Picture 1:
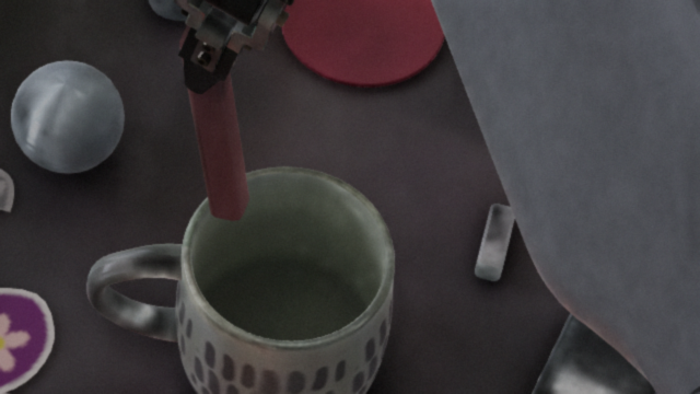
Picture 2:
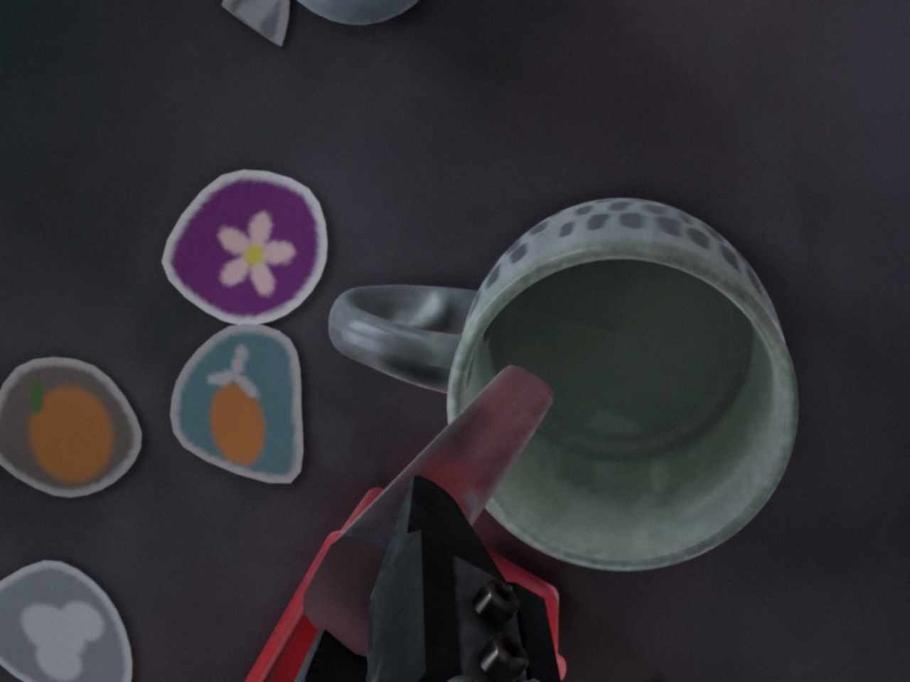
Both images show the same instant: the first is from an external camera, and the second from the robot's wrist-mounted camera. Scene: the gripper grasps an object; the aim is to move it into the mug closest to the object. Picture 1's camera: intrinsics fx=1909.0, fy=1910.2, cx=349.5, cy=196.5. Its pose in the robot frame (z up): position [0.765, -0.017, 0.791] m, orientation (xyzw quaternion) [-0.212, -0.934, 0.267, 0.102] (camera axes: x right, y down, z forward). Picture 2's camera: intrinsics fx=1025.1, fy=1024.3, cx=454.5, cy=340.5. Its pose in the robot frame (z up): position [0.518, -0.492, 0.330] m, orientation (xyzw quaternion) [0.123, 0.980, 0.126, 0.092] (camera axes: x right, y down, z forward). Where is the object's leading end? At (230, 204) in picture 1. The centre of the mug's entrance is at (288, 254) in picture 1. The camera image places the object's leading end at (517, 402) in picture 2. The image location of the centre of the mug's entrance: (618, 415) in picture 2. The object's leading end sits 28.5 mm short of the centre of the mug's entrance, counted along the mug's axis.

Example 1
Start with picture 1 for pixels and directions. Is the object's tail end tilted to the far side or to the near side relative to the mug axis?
far side
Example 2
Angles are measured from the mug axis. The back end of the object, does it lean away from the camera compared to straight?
Yes
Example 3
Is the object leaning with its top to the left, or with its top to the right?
Top to the left
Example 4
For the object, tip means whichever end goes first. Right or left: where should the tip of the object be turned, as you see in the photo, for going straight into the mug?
left
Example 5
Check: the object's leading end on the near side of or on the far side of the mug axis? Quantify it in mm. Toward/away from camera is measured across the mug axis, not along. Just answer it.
far side, 6.1 mm
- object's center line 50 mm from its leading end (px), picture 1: (218, 134)
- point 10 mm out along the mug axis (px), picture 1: (290, 242)
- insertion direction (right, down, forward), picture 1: [-0.08, 0.54, 0.84]
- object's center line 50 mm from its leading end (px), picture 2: (467, 464)
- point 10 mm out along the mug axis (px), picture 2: (618, 428)
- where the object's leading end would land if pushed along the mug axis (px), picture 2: (527, 368)
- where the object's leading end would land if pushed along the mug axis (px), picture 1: (228, 238)
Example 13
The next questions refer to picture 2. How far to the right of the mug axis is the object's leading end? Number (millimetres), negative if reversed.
-26.3
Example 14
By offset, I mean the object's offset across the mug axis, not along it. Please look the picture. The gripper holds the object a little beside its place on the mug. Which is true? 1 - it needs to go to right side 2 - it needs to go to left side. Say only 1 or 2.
1
